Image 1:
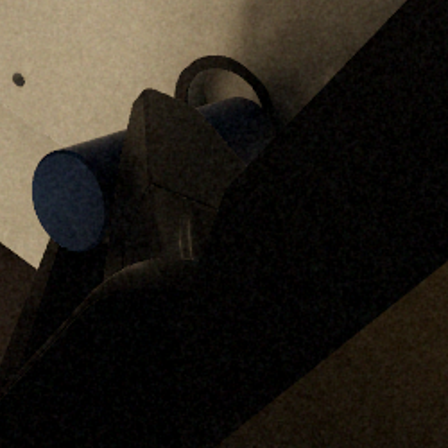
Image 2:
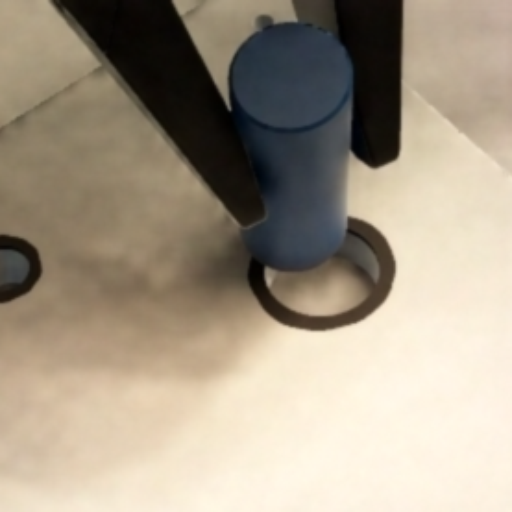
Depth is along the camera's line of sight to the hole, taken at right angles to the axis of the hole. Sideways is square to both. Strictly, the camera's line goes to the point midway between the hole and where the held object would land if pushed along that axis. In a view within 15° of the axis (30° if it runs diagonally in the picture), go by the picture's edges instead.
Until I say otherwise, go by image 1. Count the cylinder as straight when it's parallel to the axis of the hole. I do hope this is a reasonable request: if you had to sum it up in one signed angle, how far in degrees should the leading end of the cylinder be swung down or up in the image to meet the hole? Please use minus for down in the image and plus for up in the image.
+13.8°
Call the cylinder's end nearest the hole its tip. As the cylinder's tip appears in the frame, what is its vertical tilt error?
Tip tilted down
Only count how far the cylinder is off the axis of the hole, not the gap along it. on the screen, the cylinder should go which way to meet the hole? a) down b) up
b
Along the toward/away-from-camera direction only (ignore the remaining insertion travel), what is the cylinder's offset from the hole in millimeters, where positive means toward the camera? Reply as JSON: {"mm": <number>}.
{"mm": 2.0}
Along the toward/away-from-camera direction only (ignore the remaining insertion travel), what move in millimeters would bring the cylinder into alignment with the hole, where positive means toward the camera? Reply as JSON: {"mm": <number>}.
{"mm": -2.0}
